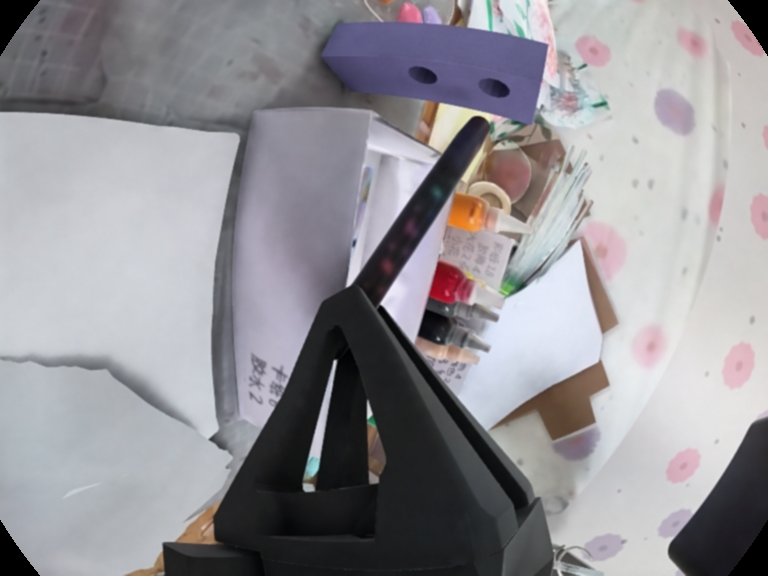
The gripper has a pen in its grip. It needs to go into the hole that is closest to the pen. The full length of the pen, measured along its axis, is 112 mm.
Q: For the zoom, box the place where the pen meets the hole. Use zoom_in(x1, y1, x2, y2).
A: zoom_in(390, 70, 600, 280)
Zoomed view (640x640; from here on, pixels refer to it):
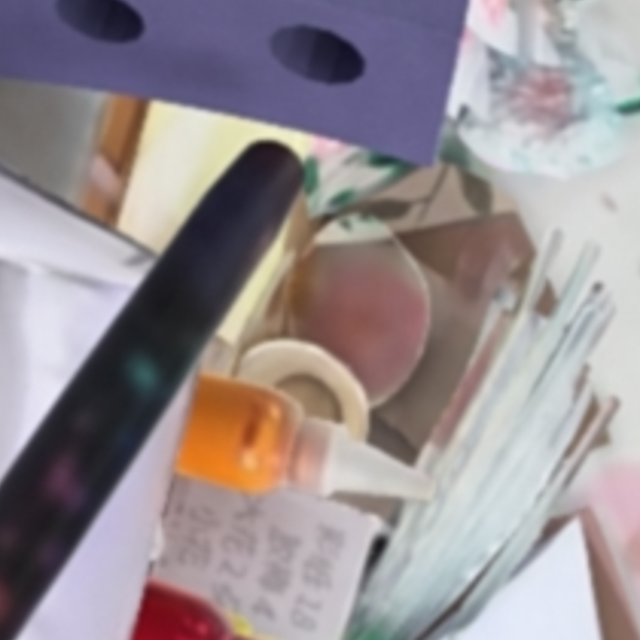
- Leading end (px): (281, 157)
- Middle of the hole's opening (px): (316, 55)
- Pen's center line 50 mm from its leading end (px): (99, 422)
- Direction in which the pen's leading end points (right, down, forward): [0.55, -0.83, 0.10]
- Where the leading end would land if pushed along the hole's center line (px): (307, 66)
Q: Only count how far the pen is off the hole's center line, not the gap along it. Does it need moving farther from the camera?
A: No.
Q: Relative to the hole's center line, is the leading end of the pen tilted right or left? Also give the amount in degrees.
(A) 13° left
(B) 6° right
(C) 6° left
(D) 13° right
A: D
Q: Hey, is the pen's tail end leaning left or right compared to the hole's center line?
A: Left
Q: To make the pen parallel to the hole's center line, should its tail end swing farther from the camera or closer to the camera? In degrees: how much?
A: Farther, 15°
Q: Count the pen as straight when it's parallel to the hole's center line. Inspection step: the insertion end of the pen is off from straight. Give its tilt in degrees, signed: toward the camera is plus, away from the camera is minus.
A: -15°
